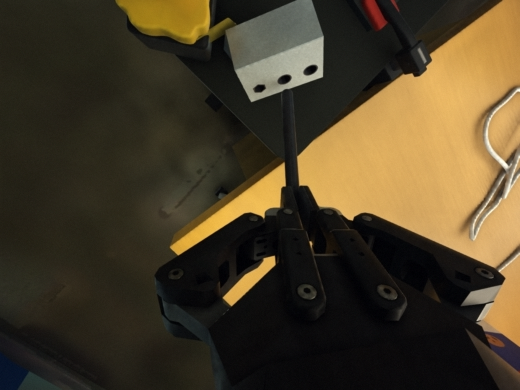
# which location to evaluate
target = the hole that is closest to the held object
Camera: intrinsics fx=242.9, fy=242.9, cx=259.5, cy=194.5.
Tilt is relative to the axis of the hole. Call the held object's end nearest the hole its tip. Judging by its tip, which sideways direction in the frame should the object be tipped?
Left

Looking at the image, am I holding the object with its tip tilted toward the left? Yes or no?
No

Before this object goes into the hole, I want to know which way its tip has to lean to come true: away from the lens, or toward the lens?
Toward the lens
